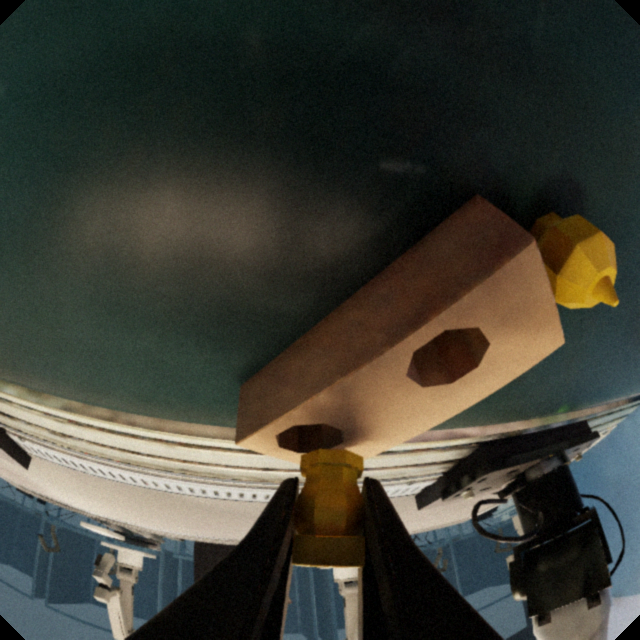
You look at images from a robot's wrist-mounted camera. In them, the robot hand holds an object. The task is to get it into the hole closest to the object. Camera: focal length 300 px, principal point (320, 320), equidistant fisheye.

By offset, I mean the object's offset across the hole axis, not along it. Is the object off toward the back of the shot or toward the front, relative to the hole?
Toward the back
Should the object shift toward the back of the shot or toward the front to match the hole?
Toward the front
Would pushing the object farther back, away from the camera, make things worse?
Yes
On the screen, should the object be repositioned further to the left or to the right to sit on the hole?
It should be repositioned further to the left.
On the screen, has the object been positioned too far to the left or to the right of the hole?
It has been positioned too far to the right.
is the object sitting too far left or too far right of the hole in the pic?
too far right
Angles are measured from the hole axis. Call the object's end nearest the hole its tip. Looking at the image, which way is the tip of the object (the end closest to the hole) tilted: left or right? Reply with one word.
right
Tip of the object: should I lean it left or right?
Left.
